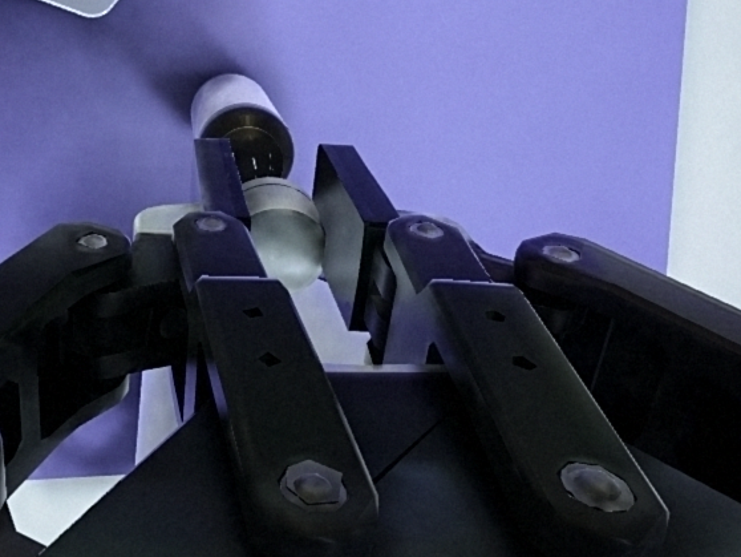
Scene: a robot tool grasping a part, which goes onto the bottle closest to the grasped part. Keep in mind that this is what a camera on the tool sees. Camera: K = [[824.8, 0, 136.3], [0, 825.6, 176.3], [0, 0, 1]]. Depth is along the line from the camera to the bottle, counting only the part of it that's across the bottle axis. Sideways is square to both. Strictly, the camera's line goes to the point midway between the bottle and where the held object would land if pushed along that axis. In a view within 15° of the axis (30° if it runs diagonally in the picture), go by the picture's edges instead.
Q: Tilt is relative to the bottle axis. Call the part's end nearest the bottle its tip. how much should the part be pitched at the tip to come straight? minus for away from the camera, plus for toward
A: -11°

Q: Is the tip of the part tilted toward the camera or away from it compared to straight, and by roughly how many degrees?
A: Toward the camera, 11°

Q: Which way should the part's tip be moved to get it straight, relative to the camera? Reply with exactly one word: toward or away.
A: away

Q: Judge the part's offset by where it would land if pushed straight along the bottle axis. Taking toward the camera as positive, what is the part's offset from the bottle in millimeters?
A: -8 mm

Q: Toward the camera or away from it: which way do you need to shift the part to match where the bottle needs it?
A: Toward
